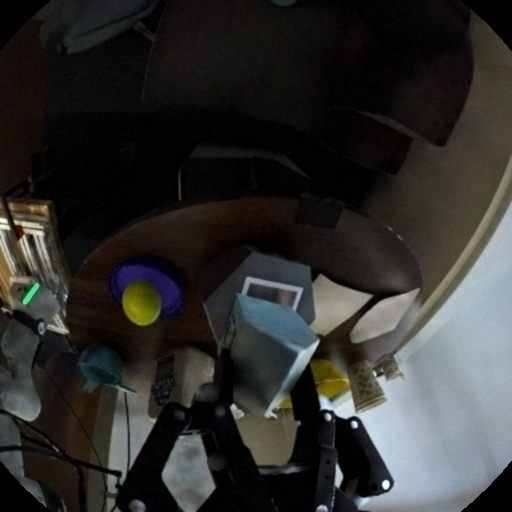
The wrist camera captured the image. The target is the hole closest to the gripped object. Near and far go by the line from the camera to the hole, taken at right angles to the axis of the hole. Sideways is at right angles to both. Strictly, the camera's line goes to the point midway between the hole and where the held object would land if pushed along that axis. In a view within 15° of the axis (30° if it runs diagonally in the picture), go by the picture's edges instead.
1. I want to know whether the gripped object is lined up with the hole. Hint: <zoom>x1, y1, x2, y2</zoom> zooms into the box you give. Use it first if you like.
<zoom>160, 230, 350, 420</zoom>
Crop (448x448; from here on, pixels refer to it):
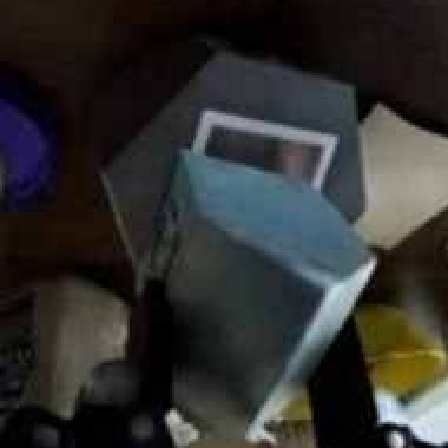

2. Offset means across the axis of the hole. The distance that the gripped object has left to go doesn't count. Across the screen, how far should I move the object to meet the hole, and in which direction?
16 mm to the right

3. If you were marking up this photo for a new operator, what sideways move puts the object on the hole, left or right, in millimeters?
Right, 16 mm

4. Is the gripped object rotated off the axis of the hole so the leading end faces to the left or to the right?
Right

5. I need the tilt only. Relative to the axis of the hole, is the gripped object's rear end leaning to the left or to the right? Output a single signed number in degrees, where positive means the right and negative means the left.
-7

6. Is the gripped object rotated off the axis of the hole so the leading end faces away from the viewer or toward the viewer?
Away

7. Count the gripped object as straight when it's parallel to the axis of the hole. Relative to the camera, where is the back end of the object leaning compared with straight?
Toward the camera

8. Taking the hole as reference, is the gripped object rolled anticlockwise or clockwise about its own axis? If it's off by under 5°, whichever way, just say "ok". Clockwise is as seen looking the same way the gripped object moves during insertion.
ok

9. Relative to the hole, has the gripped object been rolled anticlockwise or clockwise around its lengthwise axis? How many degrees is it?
3° clockwise

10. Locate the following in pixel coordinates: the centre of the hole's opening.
(251, 196)

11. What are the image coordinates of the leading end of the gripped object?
(224, 230)

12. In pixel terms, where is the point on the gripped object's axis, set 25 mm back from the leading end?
(237, 267)

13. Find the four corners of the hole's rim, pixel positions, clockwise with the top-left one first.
(211, 123), (325, 146), (286, 256), (174, 247)

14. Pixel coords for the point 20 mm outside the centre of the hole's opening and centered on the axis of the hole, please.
(273, 218)

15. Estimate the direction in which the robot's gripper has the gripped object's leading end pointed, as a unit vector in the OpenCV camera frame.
[-0.17, -0.16, 0.97]

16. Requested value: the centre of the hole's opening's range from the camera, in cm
21.3 cm

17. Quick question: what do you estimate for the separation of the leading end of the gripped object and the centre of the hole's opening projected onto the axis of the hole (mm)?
21

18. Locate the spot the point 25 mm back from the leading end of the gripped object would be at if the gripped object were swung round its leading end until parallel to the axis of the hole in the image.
(252, 267)

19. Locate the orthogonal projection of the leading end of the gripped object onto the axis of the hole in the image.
(274, 220)

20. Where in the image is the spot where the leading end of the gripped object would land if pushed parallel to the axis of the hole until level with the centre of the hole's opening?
(205, 205)
